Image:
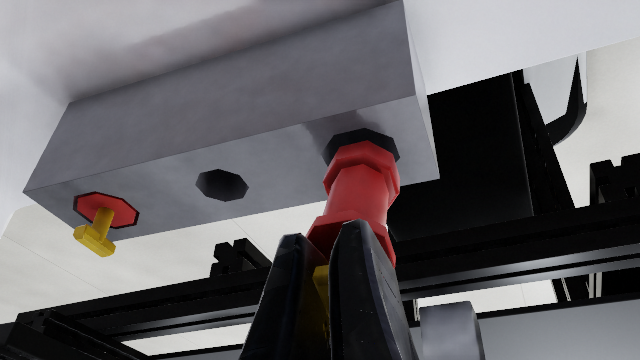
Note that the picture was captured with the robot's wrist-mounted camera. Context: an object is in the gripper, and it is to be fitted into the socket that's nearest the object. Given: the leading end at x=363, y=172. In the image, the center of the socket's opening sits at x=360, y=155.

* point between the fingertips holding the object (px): x=337, y=254
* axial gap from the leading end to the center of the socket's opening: 6.5 mm
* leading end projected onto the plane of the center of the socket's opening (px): x=363, y=154
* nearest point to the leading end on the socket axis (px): x=360, y=173

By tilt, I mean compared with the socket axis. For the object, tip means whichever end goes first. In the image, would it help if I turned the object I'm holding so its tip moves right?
No

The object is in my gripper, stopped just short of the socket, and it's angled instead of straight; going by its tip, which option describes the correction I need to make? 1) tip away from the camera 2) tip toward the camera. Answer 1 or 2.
2

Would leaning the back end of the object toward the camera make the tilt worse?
Yes
